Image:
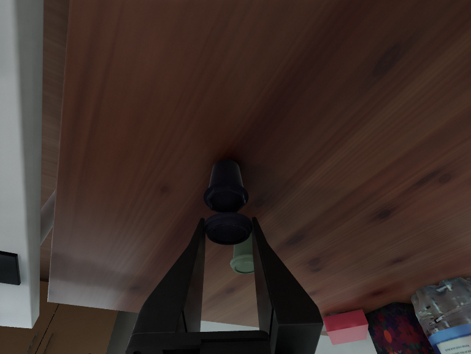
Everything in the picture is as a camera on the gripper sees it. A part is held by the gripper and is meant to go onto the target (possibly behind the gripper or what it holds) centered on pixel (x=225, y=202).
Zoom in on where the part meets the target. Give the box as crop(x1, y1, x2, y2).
crop(200, 170, 300, 270)
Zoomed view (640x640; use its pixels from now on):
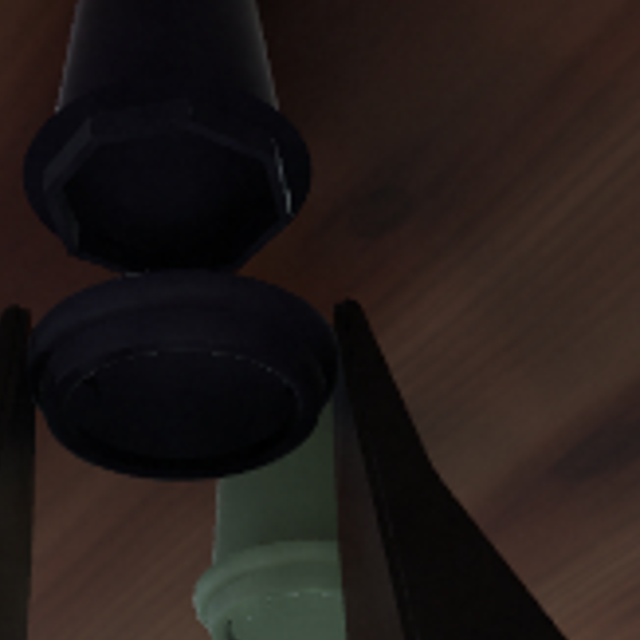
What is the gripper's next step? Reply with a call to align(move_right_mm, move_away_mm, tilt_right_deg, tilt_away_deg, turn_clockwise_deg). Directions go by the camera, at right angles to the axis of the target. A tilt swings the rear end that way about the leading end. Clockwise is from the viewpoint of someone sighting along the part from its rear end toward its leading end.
align(-1.7, -5.1, 1, -3, 0)
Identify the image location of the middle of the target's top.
[166, 207]
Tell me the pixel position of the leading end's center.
[182, 359]
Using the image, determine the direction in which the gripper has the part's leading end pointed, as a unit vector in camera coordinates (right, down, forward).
[-0.02, -0.73, 0.69]
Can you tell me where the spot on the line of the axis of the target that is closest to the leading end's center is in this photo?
[167, 333]
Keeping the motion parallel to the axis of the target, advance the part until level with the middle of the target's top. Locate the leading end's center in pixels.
[180, 234]
